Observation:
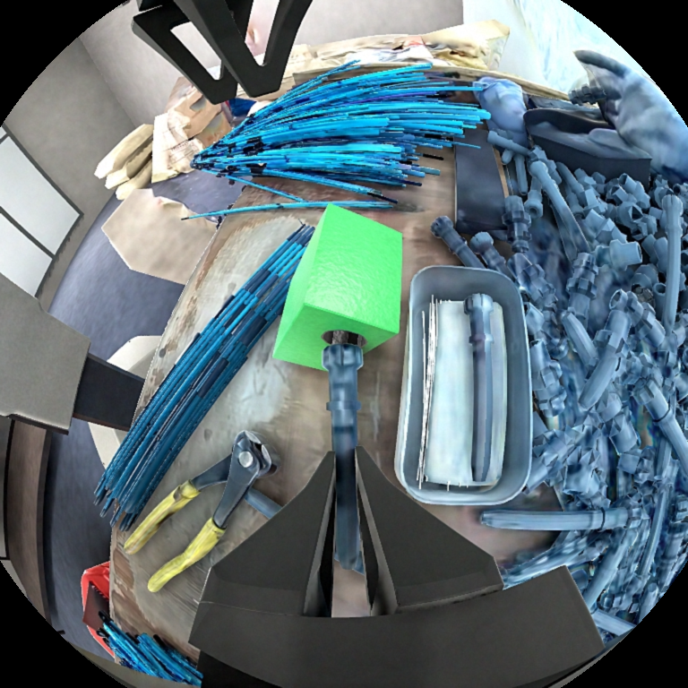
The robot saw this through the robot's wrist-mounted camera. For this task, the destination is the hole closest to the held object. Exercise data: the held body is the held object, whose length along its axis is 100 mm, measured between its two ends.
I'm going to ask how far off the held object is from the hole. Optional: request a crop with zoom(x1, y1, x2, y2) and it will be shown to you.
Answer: zoom(230, 270, 450, 490)
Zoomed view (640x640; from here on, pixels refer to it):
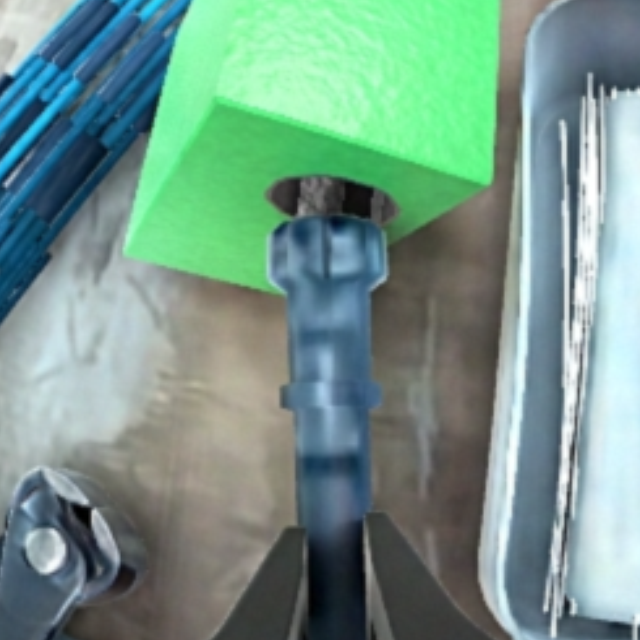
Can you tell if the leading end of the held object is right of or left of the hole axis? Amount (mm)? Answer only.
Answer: left, 0.4 mm
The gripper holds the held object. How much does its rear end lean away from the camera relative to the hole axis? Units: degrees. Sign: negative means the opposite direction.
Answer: 5.3
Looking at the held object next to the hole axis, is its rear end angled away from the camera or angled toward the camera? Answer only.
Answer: away
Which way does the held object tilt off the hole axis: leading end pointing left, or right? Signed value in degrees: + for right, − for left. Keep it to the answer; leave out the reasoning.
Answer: -9.5
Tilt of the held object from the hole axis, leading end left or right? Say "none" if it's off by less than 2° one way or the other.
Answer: left
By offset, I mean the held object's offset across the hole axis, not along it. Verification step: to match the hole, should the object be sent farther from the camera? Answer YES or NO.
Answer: NO
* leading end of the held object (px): (326, 227)
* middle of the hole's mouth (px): (332, 204)
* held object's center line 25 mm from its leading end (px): (330, 392)
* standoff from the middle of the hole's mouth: 2.2 mm
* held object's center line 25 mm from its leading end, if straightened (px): (302, 389)
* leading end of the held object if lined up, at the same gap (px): (330, 217)
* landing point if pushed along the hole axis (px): (328, 213)
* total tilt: 10.8°
